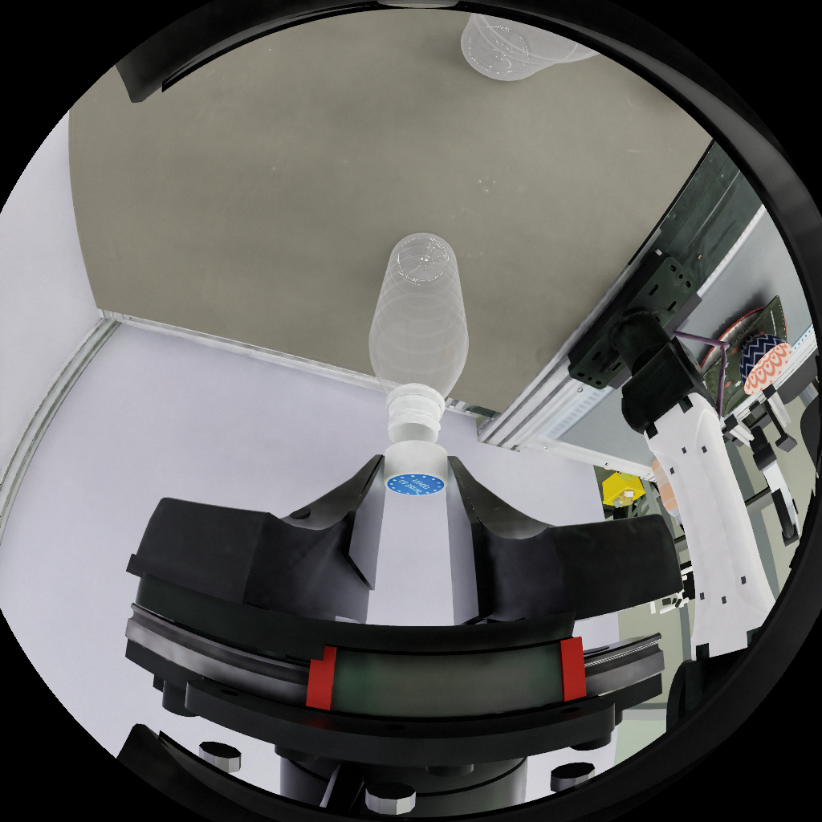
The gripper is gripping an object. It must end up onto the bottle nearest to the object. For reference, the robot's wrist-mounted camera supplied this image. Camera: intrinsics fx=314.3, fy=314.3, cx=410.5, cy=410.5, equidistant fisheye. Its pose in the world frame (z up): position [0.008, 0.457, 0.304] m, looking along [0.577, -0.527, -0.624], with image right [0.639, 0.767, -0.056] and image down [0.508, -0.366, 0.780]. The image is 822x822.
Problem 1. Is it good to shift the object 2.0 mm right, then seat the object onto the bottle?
No. That move goes the wrong way. Tilt the object's back end 3.2° closer to the camera, pivoting on its leading end. Shift the object 2.0 mm left. Then push it straight on.
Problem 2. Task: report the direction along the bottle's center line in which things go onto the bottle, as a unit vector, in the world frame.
[0.00, 0.00, -1.00]
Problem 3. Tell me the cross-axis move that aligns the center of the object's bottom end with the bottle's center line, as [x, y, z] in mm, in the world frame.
[-1.4, -1.4, 0.0]
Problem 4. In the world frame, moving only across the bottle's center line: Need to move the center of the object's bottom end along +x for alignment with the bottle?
no
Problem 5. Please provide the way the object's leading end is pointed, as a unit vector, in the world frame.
[-0.06, 0.01, -1.00]
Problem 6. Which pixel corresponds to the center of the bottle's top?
(413, 436)
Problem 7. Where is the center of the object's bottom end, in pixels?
(416, 455)
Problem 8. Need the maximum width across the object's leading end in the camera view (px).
63 px
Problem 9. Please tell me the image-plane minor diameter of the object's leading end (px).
29 px
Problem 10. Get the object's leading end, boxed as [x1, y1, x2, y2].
[384, 440, 447, 469]
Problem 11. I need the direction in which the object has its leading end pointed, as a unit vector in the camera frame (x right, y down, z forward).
[0.03, -0.81, 0.58]
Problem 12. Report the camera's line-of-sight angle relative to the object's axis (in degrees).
62.7°
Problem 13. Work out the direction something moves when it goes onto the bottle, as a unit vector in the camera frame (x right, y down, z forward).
[0.06, -0.78, 0.62]
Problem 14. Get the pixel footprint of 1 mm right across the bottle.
2.0
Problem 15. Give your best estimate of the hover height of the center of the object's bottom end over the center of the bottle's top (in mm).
11.1 mm
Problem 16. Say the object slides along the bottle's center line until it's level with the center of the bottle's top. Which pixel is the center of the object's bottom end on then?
(417, 436)
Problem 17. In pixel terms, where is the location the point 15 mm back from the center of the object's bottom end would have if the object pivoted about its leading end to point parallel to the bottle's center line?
(414, 483)
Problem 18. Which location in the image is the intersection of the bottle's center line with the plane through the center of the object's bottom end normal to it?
(412, 455)
